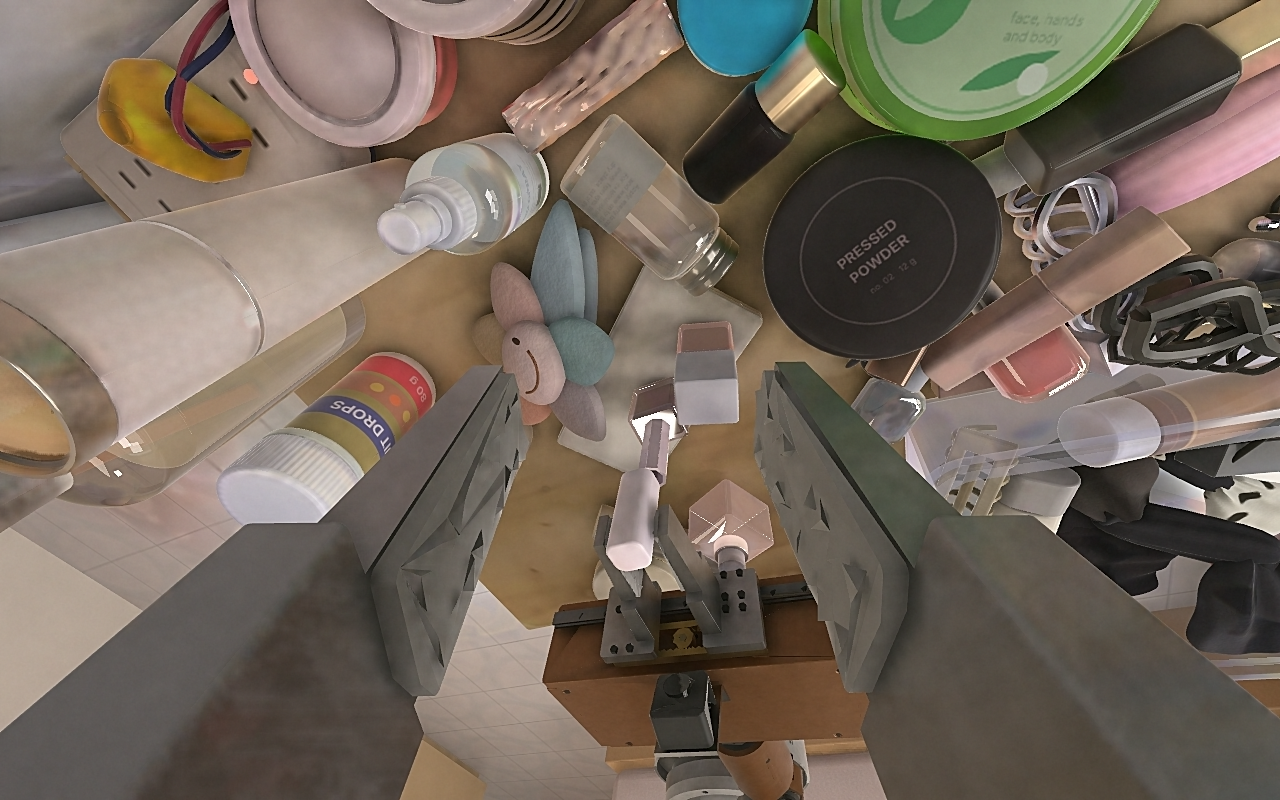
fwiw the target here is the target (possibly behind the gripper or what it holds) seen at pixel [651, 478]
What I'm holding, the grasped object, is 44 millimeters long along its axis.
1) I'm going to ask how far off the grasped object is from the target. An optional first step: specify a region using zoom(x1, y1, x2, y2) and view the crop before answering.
zoom(550, 430, 710, 590)
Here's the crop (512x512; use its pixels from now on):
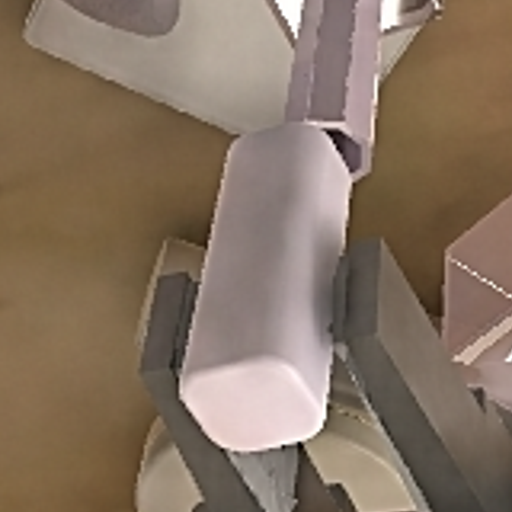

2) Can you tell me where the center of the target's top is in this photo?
(325, 155)

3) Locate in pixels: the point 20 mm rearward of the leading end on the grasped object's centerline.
(273, 267)

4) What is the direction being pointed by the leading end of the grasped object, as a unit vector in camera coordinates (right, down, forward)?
[0.11, -0.54, 0.84]

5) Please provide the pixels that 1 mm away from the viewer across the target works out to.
5.0

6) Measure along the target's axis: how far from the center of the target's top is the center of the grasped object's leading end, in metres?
0.005 m

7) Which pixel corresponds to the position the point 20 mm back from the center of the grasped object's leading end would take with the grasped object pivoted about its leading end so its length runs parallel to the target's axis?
(274, 269)

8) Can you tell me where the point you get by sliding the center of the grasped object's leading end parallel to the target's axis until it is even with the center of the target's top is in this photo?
(293, 142)

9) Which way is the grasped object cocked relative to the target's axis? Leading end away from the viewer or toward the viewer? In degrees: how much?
Away, 1 deg

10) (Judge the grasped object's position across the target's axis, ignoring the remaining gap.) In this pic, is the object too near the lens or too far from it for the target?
Too near

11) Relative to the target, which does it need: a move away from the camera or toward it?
away

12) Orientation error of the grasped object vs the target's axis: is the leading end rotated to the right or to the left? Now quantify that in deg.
0 deg

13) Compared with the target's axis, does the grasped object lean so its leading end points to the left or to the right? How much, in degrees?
0 deg
